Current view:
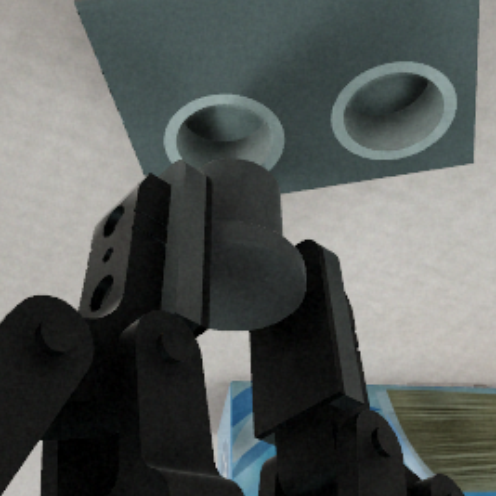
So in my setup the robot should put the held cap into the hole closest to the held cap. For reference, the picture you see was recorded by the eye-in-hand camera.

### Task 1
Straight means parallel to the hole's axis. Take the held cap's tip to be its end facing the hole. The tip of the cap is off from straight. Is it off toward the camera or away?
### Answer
toward

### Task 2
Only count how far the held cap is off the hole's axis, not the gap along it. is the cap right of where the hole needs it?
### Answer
yes

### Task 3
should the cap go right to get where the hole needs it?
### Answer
no

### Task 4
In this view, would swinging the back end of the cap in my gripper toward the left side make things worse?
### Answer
Yes

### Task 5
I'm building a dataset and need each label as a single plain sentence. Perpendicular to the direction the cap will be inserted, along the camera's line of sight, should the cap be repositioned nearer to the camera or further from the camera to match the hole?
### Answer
It should be repositioned further from the camera.
